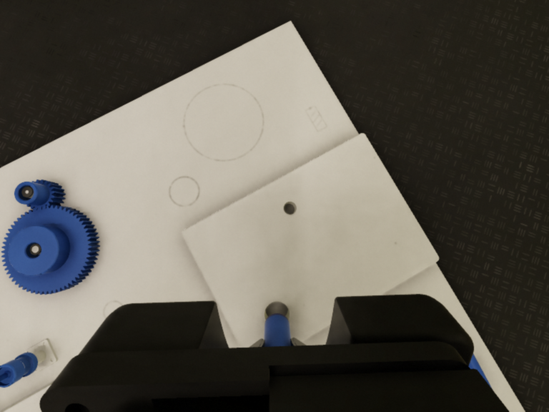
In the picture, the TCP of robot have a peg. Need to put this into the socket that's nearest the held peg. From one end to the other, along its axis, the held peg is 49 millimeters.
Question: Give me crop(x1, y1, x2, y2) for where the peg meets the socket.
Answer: crop(230, 260, 330, 360)
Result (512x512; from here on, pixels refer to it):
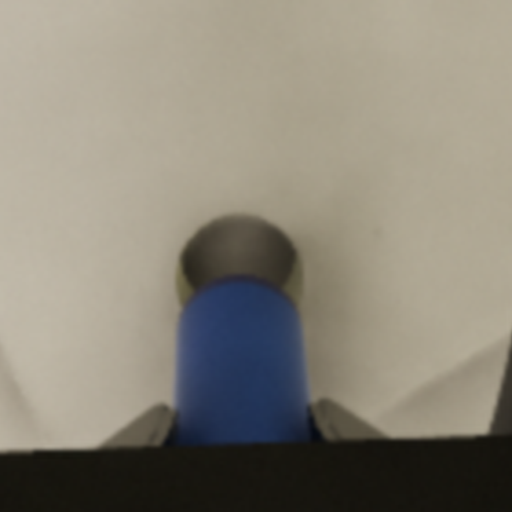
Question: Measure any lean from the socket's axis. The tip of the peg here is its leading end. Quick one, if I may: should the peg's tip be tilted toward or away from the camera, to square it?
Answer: Away
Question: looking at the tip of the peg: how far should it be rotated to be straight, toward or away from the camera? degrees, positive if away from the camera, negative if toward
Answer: +13°
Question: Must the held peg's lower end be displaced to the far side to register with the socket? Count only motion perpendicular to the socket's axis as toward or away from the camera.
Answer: no
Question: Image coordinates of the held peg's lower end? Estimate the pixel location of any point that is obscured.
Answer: (239, 331)
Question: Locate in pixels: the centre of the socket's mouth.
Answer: (239, 279)
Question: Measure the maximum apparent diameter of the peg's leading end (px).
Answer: 127 px
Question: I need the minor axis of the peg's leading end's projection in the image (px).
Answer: 117 px
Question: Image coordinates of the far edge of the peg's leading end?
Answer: (243, 390)
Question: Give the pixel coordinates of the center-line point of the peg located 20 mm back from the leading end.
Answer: (242, 437)
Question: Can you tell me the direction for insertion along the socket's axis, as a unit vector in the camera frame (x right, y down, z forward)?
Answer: [-0.01, 0.09, 1.00]
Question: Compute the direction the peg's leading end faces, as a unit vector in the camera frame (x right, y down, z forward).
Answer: [0.00, -0.14, 0.99]
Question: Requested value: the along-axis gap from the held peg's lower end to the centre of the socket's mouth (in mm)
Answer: 9 mm
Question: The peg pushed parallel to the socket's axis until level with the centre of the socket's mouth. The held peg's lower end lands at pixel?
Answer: (238, 307)
